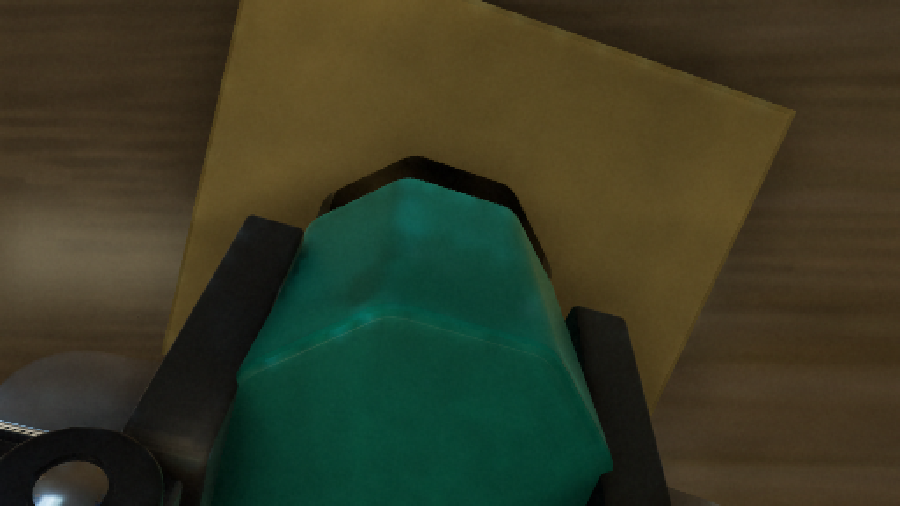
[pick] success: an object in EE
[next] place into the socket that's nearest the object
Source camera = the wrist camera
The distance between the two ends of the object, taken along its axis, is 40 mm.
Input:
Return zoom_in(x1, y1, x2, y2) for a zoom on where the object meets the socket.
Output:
zoom_in(180, 6, 680, 506)
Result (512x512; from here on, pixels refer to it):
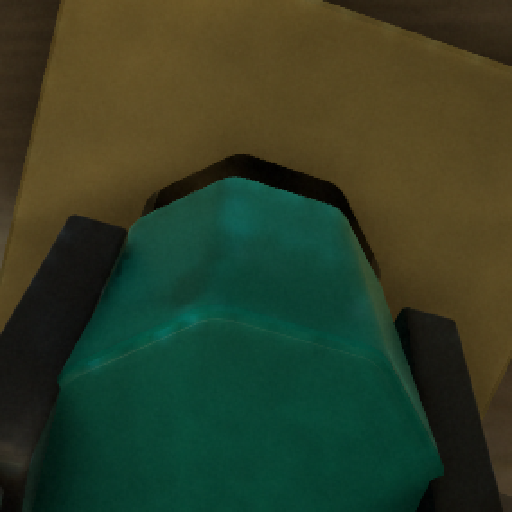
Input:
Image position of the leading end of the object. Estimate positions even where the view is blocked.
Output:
x=245, y=303
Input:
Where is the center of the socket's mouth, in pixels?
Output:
x=250, y=279
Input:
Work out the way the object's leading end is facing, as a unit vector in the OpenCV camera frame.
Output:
[-0.01, -0.40, 0.92]
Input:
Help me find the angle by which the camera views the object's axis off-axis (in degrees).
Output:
27°
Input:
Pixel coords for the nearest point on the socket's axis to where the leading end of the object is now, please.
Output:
x=245, y=300
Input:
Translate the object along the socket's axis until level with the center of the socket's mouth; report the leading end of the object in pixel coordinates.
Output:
x=250, y=283
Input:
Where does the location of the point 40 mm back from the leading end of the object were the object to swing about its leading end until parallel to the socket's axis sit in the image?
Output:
x=208, y=458
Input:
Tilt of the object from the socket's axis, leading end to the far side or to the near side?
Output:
near side
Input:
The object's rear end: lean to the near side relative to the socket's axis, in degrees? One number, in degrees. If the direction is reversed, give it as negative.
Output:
-5
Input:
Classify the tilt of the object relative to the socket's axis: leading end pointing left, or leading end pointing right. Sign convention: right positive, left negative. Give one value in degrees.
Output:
-4
